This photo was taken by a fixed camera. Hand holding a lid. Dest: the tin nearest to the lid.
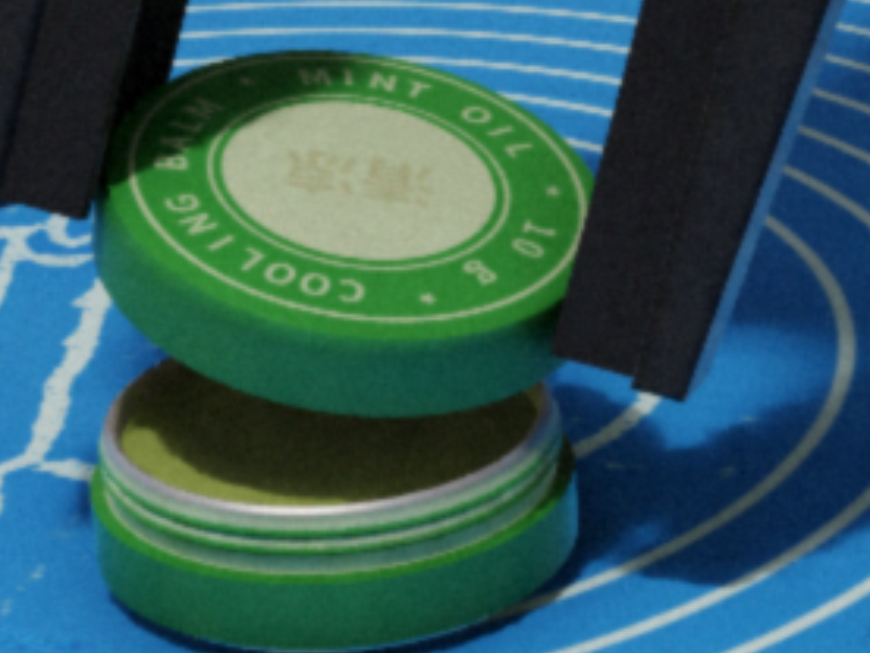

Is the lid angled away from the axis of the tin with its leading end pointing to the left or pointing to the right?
left
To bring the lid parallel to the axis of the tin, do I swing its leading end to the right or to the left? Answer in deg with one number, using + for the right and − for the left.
10
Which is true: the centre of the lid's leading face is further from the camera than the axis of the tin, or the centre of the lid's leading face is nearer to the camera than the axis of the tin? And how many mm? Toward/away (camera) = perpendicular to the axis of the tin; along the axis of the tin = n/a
further, 7.9 mm
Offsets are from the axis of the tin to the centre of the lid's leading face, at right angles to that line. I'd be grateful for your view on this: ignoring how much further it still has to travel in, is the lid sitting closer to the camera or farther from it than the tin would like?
farther
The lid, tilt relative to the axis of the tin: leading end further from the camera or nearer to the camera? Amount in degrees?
further, 13°
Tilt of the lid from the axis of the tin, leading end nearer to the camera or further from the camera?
further
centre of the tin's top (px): (328, 408)
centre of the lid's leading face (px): (346, 260)
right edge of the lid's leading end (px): (597, 280)
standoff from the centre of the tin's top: 11.0 mm
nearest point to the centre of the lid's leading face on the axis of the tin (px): (320, 296)
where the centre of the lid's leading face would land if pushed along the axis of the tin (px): (354, 369)
